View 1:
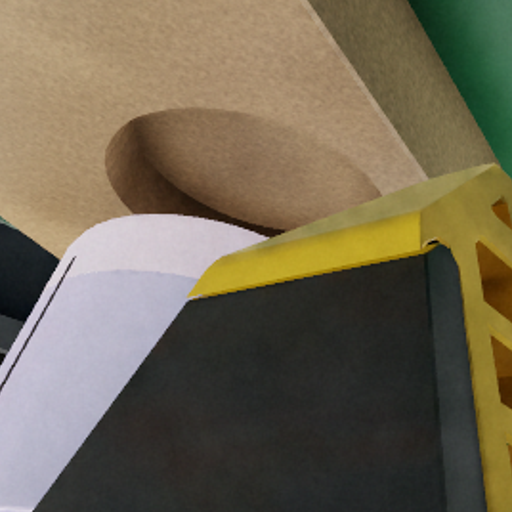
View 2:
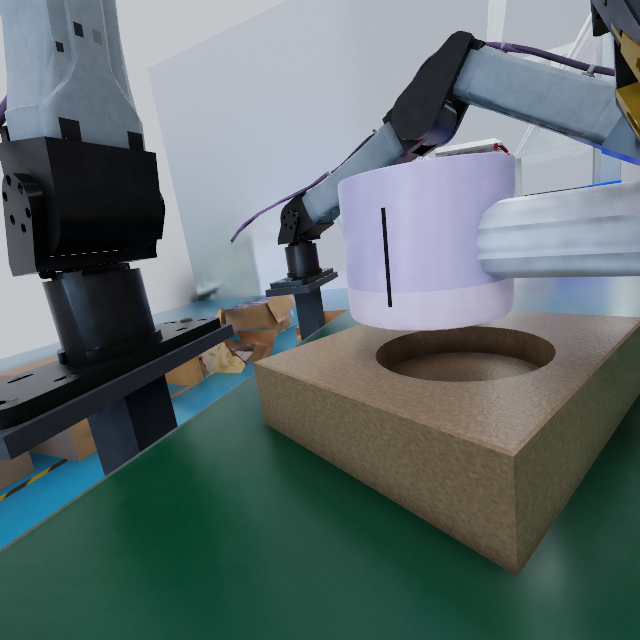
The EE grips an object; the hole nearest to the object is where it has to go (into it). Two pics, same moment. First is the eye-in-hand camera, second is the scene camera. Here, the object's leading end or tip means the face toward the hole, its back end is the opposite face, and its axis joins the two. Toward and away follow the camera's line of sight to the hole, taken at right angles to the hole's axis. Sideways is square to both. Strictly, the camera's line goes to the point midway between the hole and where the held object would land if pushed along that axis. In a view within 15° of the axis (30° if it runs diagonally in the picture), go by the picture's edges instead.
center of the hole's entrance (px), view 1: x=249, y=202
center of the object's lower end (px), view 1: x=211, y=288
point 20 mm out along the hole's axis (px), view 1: x=218, y=277
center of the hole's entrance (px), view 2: x=457, y=348
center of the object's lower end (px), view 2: x=426, y=310
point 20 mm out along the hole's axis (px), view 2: x=454, y=302
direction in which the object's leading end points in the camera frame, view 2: [0.12, 0.96, 0.24]
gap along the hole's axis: 17.9 mm
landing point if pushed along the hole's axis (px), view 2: x=430, y=350
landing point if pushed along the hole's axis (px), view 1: x=238, y=223
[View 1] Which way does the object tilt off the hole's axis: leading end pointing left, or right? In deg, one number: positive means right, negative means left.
-1
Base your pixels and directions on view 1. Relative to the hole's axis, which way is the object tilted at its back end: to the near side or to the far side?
near side
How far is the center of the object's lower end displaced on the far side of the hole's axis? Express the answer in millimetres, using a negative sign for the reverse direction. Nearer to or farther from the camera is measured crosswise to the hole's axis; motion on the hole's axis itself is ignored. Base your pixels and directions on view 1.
+11.2
